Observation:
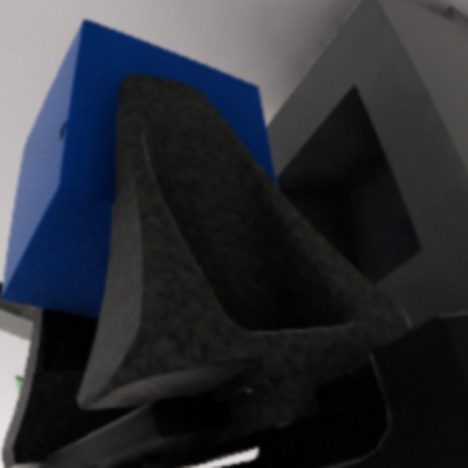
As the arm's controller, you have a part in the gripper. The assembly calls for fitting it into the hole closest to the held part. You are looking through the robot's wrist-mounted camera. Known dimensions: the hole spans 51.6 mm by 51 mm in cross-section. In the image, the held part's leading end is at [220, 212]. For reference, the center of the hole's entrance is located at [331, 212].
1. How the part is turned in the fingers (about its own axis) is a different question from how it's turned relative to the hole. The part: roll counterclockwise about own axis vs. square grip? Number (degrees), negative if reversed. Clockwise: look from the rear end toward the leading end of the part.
1.5
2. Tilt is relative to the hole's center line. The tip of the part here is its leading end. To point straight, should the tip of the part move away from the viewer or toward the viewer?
toward
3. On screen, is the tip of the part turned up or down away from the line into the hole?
down
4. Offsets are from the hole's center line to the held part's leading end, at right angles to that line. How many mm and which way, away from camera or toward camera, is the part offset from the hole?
7 mm away from the camera.
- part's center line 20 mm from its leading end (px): [151, 192]
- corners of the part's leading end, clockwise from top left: [261, 86], [291, 247], [181, 334], [174, 188]
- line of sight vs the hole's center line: 52.8°
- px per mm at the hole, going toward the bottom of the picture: 3.6
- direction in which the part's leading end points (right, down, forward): [0.84, 0.25, 0.48]
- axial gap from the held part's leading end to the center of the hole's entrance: 31 mm
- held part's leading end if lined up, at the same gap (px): [233, 203]
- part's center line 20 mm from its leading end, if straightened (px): [147, 206]
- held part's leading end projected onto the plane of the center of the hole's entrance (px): [316, 220]
